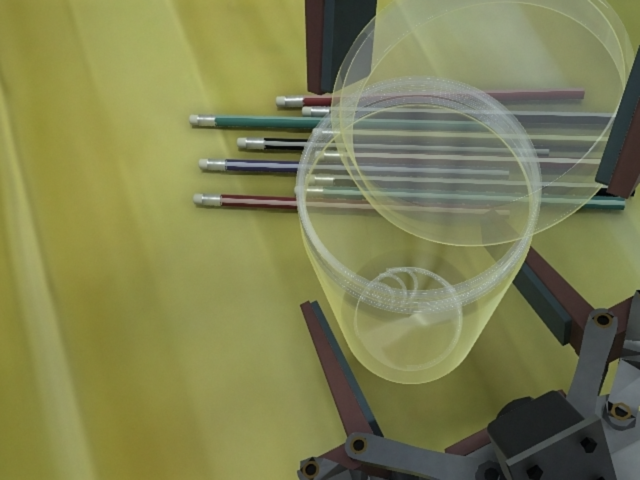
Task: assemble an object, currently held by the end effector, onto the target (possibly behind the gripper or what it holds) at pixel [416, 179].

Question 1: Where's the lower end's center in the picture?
[478, 114]
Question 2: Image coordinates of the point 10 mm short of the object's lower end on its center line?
[472, 93]
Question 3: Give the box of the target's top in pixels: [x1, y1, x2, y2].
[296, 74, 542, 296]
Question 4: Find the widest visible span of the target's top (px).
246
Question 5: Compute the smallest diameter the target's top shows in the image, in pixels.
222
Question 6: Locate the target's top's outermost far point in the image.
[432, 74]
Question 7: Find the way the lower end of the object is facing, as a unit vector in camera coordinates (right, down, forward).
[0.36, 0.33, 0.87]
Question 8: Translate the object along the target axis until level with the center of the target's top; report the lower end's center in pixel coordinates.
[473, 136]
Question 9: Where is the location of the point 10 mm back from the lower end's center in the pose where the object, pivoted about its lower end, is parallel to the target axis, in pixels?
[482, 93]
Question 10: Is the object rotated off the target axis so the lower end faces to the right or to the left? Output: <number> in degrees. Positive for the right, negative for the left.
14
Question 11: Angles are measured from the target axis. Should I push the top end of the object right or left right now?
Right
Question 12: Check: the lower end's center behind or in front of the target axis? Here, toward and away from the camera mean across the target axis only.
behind
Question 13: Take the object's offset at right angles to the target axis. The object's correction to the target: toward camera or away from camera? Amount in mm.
Toward camera, 14.8 mm.
